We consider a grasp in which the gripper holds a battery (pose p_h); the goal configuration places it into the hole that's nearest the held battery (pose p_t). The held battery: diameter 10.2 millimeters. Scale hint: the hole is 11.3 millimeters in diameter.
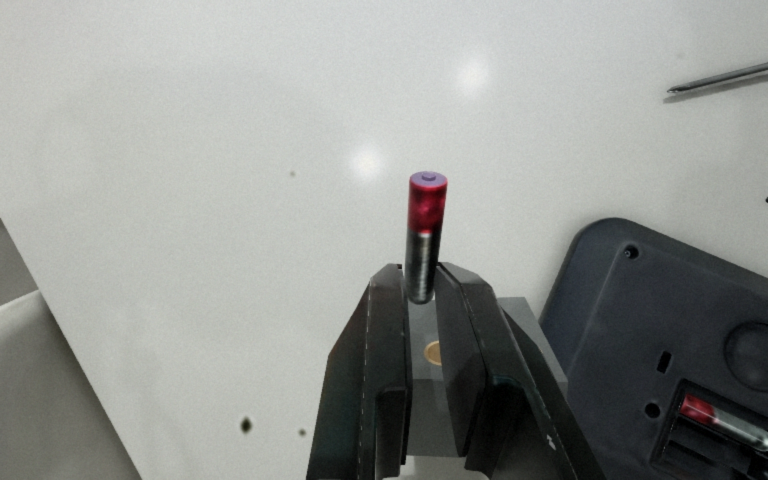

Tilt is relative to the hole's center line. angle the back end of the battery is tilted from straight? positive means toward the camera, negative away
+15.4°

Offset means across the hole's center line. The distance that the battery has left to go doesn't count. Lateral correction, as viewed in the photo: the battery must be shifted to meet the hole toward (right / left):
Right

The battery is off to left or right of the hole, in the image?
Left

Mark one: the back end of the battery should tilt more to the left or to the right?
left

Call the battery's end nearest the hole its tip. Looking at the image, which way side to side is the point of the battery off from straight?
Left

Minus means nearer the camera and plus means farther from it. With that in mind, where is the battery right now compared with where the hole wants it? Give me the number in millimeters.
-1 mm

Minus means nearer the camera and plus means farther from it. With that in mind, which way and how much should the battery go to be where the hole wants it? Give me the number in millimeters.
+1 mm
